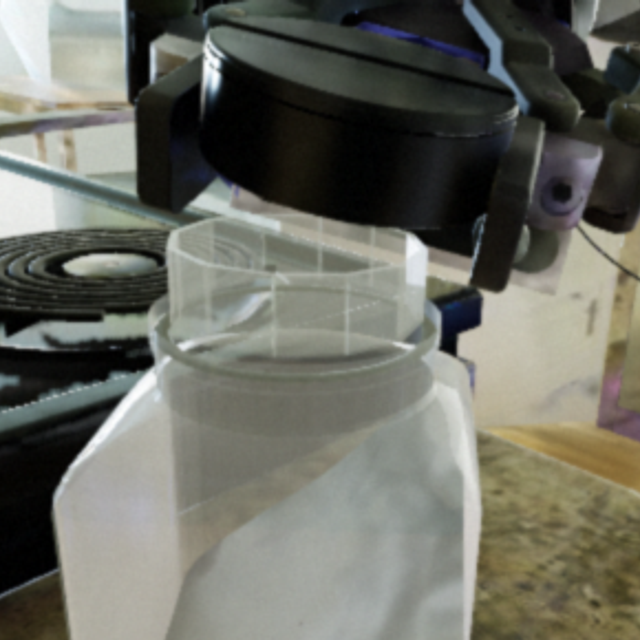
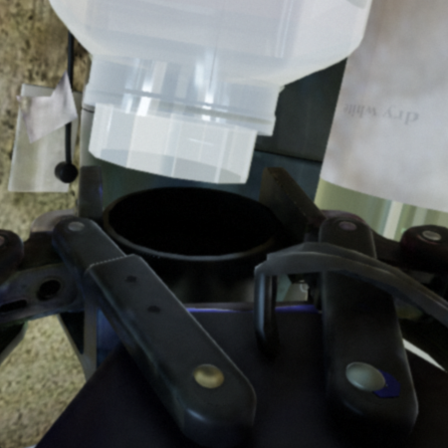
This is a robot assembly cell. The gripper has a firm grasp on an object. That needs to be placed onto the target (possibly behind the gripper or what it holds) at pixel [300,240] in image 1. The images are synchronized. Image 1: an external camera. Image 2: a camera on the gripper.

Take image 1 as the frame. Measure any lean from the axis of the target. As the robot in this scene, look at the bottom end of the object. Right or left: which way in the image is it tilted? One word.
left
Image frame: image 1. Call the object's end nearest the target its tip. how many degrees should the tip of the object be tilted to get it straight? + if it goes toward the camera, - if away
+11°
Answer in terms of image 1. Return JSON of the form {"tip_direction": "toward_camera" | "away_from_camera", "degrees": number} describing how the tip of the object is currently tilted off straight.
{"tip_direction": "away_from_camera", "degrees": 11}
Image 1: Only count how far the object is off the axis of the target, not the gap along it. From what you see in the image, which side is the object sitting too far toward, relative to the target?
The right
